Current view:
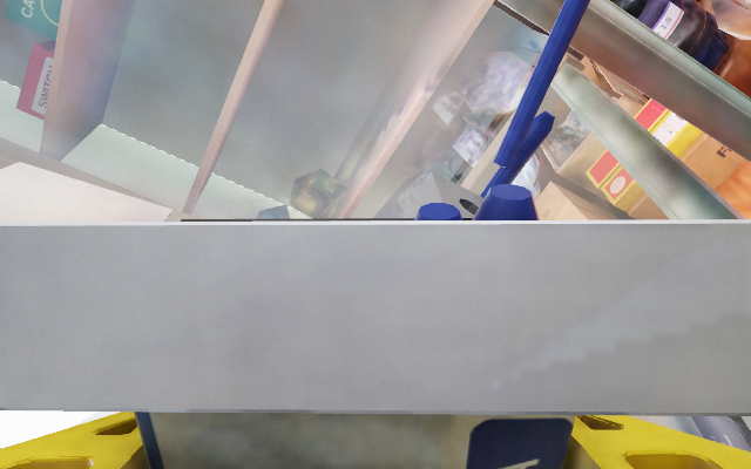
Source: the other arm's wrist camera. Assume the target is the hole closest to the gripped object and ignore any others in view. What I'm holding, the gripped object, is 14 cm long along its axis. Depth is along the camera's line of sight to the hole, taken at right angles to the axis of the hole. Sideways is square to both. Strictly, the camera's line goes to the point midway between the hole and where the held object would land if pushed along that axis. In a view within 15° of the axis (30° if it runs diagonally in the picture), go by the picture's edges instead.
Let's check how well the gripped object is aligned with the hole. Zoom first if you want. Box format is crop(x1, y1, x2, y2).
crop(390, 60, 580, 250)
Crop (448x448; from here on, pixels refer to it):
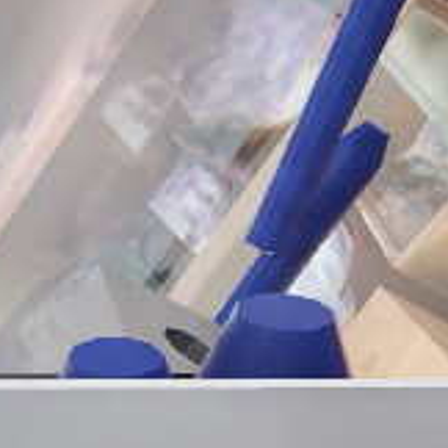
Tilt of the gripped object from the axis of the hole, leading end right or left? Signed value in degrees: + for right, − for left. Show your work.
Leading end at (262, 250)
30 mm back along its center line: (334, 94)
If it were straight, that would be at (364, 107)
The difference has a component of 32.5 px left
At about 5.73 px/mm, that's 32.5 / 5.73 = 5.7 mm
Its tail end leans asin(5.7 / 30) = 11° that way, so its leading end points right
Answer: 11
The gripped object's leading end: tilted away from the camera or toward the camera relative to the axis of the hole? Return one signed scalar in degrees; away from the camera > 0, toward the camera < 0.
-14
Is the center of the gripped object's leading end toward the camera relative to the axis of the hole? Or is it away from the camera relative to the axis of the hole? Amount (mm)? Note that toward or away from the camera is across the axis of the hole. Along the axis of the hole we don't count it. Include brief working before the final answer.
Leading end at (262, 250), hole at (194, 349)
Gap along the axis ≈ 21.7 mm
Pushed straight in, it lands at (196, 343)
Its miss has a component of 6.1 px away from the camera
Scale that way ≈ 1.57 px/mm
Offset = 6.1 / 1.57 = 3.9 mm
Answer: 3.9 mm away
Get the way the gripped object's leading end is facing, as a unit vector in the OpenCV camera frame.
[-0.38, 0.91, 0.18]
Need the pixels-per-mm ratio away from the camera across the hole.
1.6
